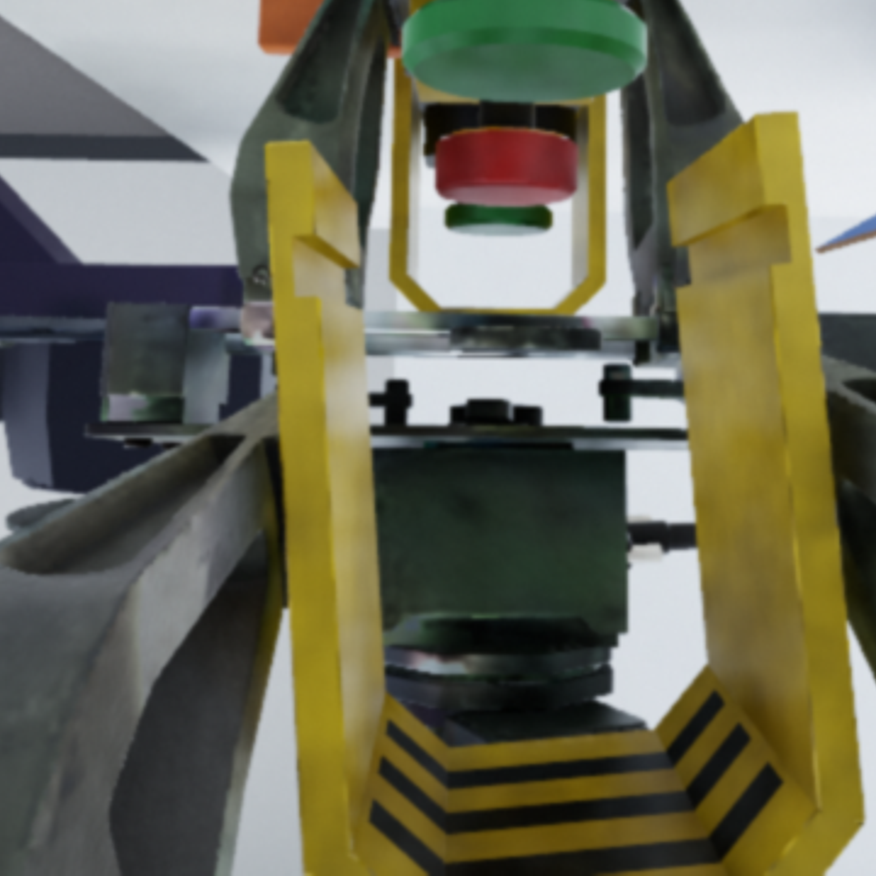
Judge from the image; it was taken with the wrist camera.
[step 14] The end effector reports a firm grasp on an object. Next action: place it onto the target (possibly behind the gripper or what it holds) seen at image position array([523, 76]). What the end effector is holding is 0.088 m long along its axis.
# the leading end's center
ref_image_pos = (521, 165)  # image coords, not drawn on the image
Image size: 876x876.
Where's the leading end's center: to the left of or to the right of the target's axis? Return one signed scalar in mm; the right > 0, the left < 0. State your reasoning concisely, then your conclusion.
Leading end at (521, 165), target at (523, 76)
Gap along the axis ≈ 11.3 mm
Pushed straight on, it lands at (522, 82)
Its miss has a component of 0.7 px to the left
Scale that way ≈ 7.53 px/mm
Offset = 0.7 / 7.53 = 0.1 mm
=> -0.1
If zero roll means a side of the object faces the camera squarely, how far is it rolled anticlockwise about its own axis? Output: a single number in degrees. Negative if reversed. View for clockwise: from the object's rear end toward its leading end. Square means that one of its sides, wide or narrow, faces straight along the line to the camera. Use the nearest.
-4
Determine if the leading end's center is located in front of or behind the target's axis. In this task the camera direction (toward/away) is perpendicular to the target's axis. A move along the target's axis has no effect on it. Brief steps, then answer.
Leading end at (521, 165), target at (523, 76)
Gap along the axis ≈ 11.3 mm
Pushed straight on, it lands at (522, 82)
Its miss has a component of 6.3 px away from the viewer
Scale that way ≈ 1.98 px/mm
Offset = 6.3 / 1.98 = 3.2 mm
=> Behind
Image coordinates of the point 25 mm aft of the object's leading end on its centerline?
(535, 353)
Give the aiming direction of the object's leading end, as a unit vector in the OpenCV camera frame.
[-0.07, -0.99, 0.08]
